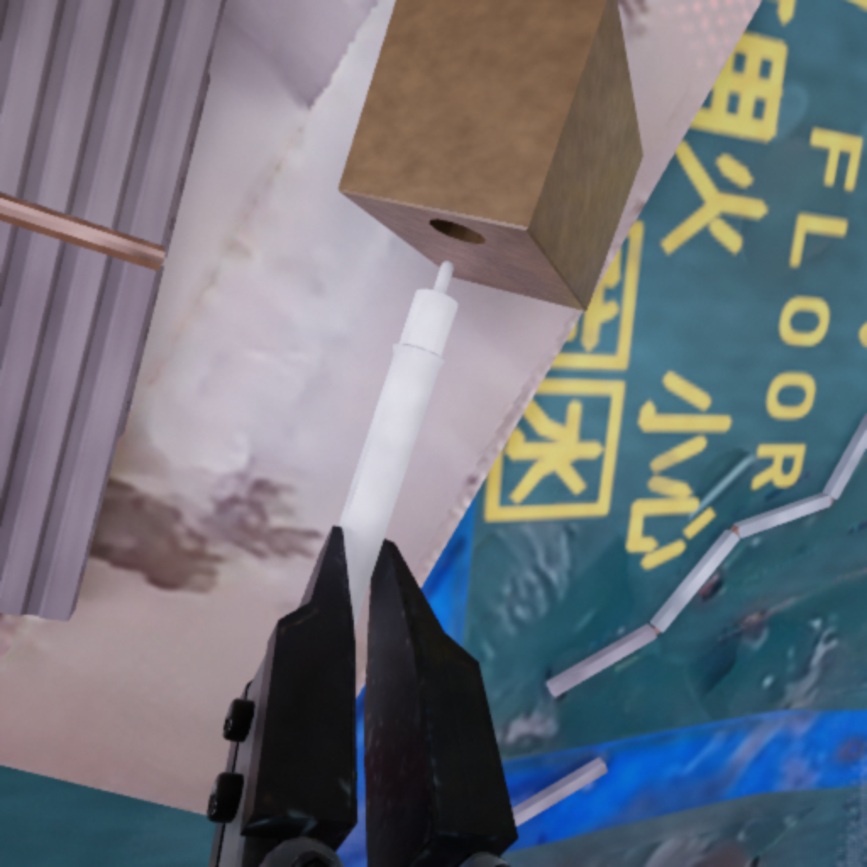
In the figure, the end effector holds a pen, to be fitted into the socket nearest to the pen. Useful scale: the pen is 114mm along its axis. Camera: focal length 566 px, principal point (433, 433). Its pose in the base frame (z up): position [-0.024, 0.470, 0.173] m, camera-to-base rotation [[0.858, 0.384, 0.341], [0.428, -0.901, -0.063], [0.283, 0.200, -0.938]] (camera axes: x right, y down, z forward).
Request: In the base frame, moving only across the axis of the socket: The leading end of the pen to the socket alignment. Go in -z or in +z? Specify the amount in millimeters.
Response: +z, 4.7 mm
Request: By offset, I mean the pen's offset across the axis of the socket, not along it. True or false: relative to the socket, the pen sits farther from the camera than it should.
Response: True
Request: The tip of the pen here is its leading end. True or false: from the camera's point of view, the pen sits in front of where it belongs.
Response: False
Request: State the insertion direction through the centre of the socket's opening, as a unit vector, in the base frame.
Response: [-0.12, 0.99, 0.00]
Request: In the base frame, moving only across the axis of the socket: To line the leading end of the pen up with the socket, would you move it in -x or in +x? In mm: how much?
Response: -x, 1.6 mm
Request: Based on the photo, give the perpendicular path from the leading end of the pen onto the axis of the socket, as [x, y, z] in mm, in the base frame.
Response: [-1.6, -0.2, 4.7]
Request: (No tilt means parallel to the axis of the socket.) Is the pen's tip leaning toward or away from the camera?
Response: It's leaning away from the camera.
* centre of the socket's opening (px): (457, 231)
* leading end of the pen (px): (449, 261)
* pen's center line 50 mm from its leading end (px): (377, 482)
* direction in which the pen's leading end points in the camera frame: [0.31, -0.95, 0.05]
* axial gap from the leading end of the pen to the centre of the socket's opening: 5.3 mm
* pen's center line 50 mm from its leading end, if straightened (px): (377, 477)
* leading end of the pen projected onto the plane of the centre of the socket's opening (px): (457, 237)
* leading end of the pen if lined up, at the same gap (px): (449, 257)
